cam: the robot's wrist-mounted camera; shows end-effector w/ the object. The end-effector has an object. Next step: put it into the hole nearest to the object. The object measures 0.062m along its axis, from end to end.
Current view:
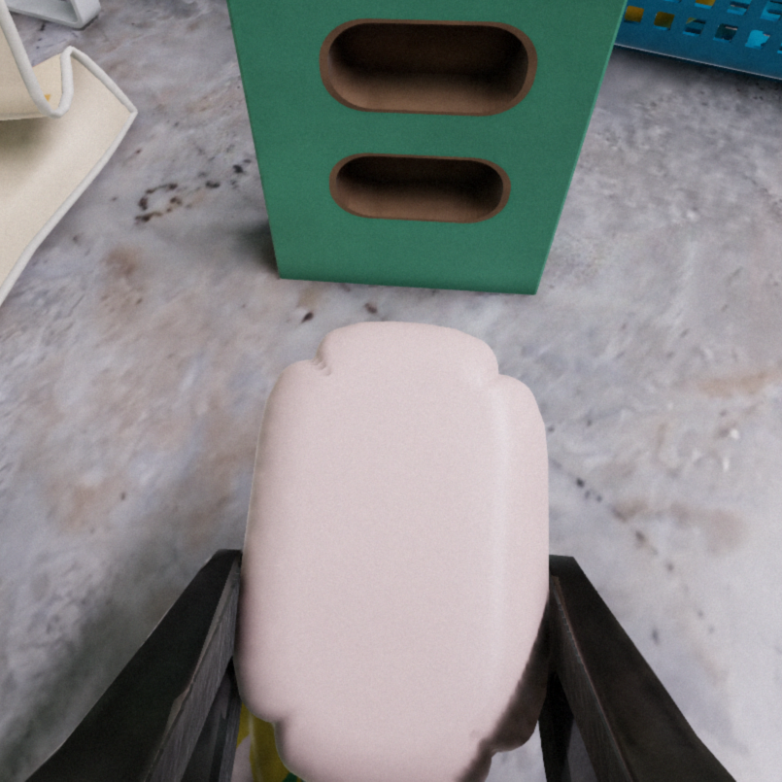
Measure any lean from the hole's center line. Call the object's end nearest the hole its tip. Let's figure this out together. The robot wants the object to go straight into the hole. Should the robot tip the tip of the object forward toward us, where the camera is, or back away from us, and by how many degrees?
Back away from us, 17.4 degrees.
